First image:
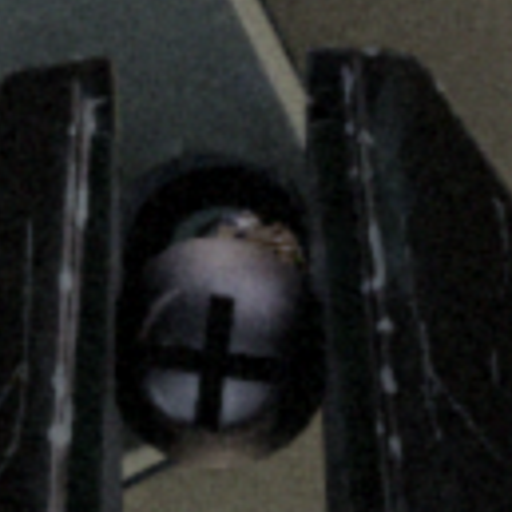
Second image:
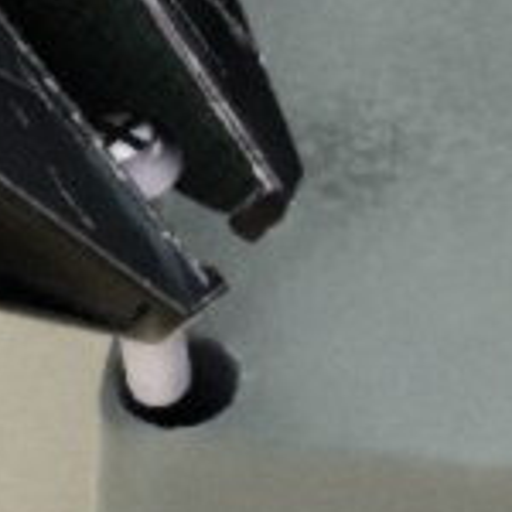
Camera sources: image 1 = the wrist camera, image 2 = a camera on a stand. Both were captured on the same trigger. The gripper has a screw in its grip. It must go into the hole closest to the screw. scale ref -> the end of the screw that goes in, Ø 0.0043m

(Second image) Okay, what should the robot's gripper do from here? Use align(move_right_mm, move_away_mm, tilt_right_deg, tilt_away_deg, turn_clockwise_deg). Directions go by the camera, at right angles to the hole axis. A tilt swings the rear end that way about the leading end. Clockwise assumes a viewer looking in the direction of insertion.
align(1.1, 1.4, 7, -4, 0)
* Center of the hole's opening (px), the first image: (204, 260)
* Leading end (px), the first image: (249, 264)
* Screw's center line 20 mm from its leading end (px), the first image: (221, 343)
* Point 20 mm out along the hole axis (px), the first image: (162, 251)
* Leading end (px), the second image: (161, 388)
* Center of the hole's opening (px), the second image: (178, 379)
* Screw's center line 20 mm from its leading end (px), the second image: (126, 180)
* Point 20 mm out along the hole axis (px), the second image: (183, 187)
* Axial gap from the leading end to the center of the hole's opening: 0.7 mm
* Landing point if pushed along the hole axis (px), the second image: (161, 395)
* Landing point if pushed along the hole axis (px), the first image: (250, 264)
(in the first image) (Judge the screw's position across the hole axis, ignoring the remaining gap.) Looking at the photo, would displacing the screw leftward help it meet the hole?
Yes
